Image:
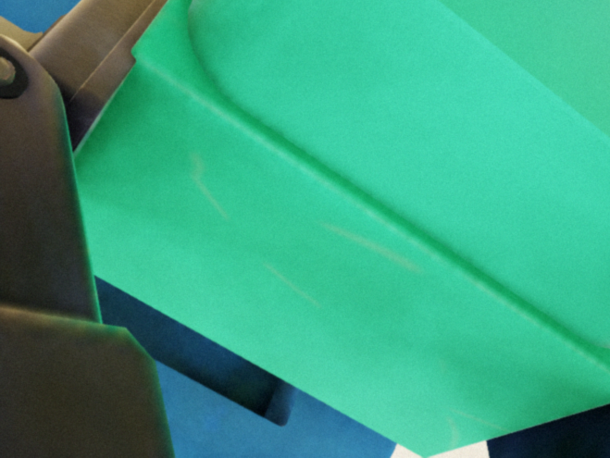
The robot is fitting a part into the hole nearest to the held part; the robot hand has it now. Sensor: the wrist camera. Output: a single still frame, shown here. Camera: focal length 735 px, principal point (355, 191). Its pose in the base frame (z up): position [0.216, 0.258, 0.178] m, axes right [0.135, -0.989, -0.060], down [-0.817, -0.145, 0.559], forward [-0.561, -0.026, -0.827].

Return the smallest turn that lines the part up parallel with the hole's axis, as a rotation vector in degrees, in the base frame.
[-3, -6, 0]
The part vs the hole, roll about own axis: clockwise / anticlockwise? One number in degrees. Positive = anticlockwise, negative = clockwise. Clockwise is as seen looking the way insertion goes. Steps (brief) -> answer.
Across its leading end, its midline runs from (84, 144) to (445, 365)
Matched to the hole, that would run from (84, 145) to (445, 365)
So it's rolled about 0°
So: 0
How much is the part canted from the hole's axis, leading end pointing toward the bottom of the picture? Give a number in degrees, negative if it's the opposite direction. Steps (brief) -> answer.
Leading end at (280, 265)
50 mm back along its center line: (531, 73)
If it were straight, that would be at (526, 121)
The difference has a component of 55.4 px toward the top of the picture
At about 9.2 px/mm, that's 55.4 / 9.2 = 6.0 mm
Its tail end leans asin(6.0 / 50) = 7° that way, so its leading end points toward the bottom of the picture
So: 7
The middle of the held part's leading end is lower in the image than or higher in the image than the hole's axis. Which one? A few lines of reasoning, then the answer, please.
Leading end at (280, 265), hole at (163, 250)
Gap along the axis ≈ 26.3 mm
Pushed straight in, it lands at (211, 305)
Its miss has a component of 46.6 px toward the bottom of the picture
Scale that way ≈ 5.63 px/mm
Offset = 46.6 / 5.63 = 8.3 mm
So: Lower
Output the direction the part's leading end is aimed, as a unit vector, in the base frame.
[-0.83, 0.47, -0.30]
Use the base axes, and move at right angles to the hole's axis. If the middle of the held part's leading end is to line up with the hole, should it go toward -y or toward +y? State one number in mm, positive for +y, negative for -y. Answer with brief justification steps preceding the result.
Move to the right ≈ -9.4 mm, along [-0.33, -0.88, -0.33]
Move toward the bottom of the picture ≈ -8.3 mm, along [-0.52, -0.12, 0.84]
y: -9.4 × -0.88 + -8.3 × -0.12 = 9.3 mm
So: 9.3
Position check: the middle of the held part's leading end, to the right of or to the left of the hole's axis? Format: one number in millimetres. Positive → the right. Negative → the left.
9.4
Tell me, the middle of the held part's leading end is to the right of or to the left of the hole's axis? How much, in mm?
9.4 mm right
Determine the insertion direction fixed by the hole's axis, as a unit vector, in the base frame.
[-0.79, 0.46, -0.42]
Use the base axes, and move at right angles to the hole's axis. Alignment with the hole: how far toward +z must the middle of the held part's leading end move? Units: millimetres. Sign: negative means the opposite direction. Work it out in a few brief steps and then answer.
Move to the right ≈ -9.4 mm, along [-0.33, -0.88, -0.33]
Move toward the bottom of the picture ≈ -8.3 mm, along [-0.52, -0.12, 0.84]
z: -9.4 × -0.33 + -8.3 × 0.84 = -3.9 mm
So: -3.9
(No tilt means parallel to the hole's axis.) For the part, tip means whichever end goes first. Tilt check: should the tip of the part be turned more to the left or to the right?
right
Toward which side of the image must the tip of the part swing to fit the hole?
Right
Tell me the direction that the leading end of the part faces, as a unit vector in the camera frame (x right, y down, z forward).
[-0.56, 0.44, 0.70]
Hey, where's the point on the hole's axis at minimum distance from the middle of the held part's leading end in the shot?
(223, 198)
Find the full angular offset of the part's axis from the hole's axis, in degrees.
7
